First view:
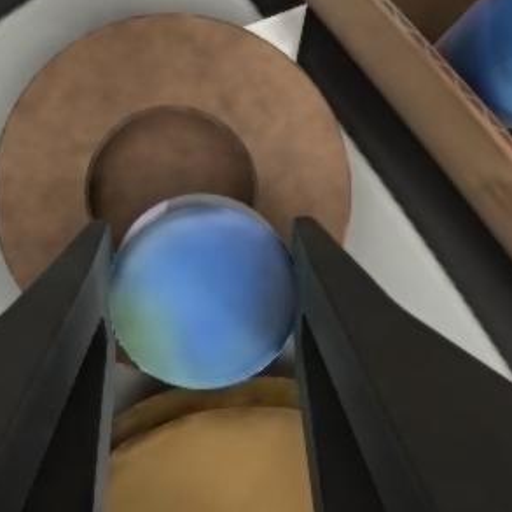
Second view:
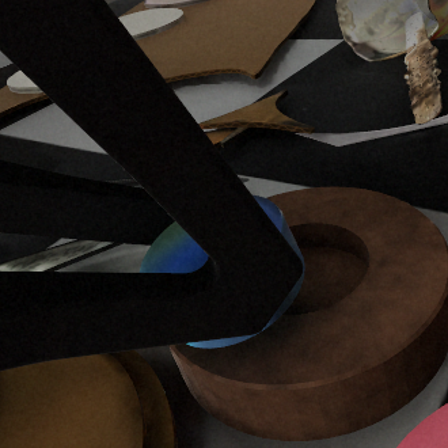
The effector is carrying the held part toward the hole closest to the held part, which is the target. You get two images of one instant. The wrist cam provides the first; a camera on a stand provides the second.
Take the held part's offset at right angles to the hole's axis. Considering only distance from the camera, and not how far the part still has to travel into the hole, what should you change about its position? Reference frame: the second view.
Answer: Move it farther from the camera

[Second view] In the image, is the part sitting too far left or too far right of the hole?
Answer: Left

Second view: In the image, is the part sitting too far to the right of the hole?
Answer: No

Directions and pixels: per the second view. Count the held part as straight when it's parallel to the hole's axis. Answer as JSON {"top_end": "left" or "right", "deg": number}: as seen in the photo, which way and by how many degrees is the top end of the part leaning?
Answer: {"top_end": "left", "deg": 9}

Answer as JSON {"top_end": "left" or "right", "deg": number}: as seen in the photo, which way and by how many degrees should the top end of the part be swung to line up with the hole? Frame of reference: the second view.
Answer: {"top_end": "right", "deg": 9}

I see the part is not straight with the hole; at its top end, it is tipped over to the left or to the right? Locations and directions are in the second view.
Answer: It is tipped to the left.
